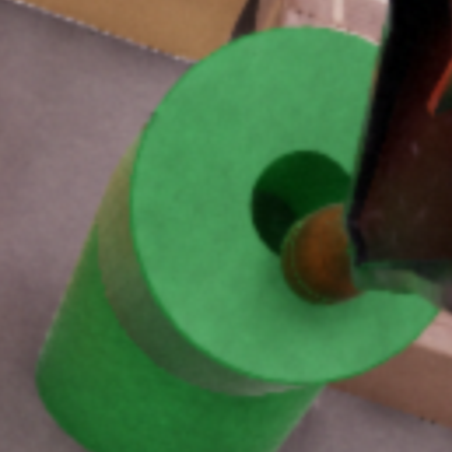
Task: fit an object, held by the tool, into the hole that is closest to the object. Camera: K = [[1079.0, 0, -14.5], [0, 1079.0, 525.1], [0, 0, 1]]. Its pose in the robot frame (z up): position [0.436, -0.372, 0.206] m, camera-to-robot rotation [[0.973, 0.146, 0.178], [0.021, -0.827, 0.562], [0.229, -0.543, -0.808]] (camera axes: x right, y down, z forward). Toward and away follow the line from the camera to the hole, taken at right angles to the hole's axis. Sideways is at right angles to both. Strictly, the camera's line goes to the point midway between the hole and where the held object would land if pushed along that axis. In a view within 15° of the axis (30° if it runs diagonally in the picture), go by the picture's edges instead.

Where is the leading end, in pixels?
(324, 259)
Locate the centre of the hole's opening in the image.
(304, 206)
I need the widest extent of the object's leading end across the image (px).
95 px
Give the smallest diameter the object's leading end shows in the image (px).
91 px
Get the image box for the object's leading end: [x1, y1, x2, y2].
[279, 212, 370, 307]
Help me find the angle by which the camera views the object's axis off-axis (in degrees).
23.5 degrees
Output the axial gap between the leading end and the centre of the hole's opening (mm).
2 mm
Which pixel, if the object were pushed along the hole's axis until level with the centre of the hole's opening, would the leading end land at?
(321, 261)
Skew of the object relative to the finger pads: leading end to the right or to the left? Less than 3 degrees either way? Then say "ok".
ok
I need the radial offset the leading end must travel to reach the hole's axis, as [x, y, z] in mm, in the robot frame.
[-5.2, 8.1, 5.6]
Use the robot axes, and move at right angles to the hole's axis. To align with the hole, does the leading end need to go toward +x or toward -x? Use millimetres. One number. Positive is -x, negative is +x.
+5
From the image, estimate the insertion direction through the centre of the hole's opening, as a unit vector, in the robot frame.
[0.09, 0.61, -0.79]
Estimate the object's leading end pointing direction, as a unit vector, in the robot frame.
[0.10, 0.61, -0.79]
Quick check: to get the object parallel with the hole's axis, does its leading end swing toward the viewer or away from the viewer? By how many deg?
0.0 degrees
